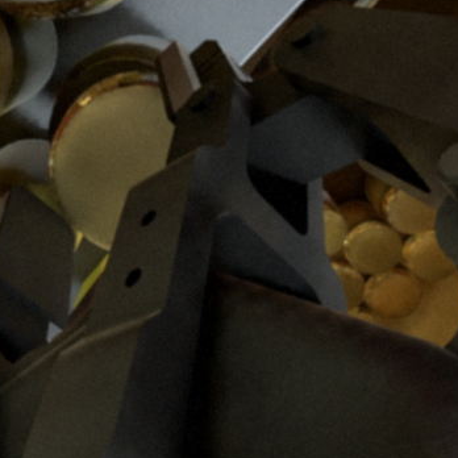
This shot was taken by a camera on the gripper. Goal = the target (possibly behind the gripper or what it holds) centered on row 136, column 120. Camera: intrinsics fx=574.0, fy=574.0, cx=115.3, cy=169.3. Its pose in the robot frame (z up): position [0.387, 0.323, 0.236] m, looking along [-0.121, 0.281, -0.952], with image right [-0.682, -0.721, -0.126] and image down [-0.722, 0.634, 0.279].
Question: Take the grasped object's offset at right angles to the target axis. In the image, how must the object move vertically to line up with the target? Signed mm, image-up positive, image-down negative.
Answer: +4.8 mm
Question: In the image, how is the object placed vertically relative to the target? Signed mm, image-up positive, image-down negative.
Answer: -4.8 mm
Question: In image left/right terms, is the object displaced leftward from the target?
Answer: No
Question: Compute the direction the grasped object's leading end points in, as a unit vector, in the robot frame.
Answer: [0.03, -0.06, -1.00]
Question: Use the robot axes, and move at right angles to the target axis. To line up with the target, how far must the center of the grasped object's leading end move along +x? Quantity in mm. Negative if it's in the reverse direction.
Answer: 9.0
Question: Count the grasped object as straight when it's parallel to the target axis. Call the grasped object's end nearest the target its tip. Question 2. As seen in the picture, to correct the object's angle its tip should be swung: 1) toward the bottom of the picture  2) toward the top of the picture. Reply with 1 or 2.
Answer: 1
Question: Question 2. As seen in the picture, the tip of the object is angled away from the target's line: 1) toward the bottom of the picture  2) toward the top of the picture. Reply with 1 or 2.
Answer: 2
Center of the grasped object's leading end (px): (144, 162)
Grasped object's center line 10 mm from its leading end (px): (140, 174)
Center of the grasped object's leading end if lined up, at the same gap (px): (116, 144)
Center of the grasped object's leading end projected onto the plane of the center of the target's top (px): (147, 153)
